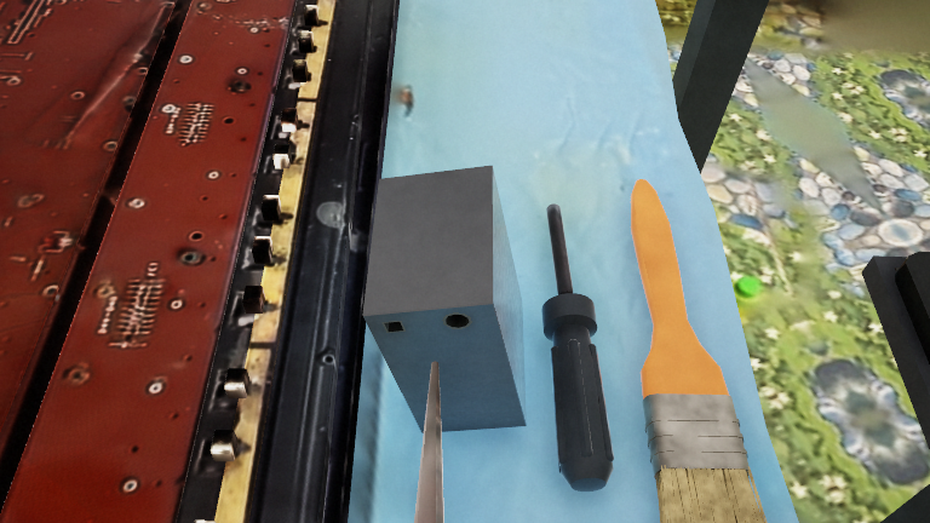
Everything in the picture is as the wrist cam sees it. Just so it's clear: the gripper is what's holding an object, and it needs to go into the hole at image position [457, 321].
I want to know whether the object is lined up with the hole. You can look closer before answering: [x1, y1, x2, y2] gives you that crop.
[320, 290, 550, 520]
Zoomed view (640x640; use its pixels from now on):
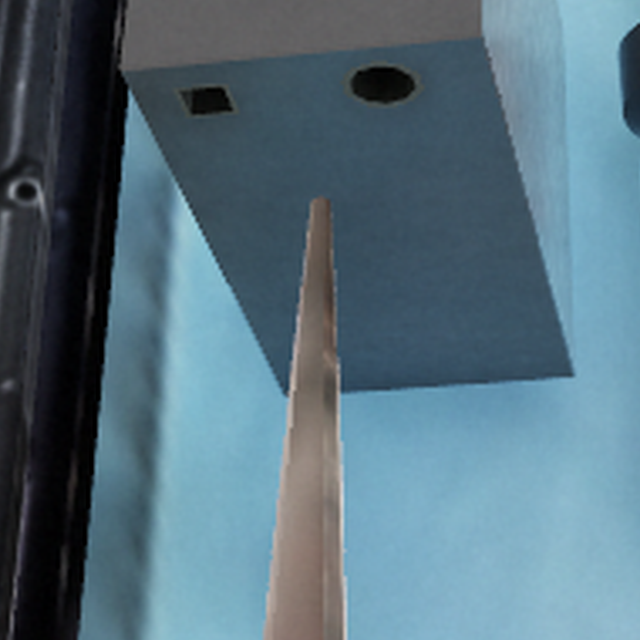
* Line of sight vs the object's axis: 46.8°
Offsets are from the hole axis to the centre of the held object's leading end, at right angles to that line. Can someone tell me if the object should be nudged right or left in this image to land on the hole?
It should be nudged right.
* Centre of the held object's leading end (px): (321, 203)
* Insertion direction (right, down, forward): [0.02, -0.78, 0.62]
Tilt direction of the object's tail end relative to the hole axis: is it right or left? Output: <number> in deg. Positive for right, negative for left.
0.6
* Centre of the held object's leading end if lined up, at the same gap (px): (379, 187)
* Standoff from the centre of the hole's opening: 13 mm
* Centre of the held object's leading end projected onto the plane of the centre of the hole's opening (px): (326, 101)
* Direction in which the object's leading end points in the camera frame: [0.00, -0.63, 0.77]
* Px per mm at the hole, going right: 9.5
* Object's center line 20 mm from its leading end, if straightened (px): (312, 381)
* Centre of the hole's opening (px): (382, 84)
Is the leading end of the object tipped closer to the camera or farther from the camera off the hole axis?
Farther
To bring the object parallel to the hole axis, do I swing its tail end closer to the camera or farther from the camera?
Farther
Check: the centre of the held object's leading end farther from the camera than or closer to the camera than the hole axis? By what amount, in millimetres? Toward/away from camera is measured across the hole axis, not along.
4 mm farther
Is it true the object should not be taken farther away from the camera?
Yes
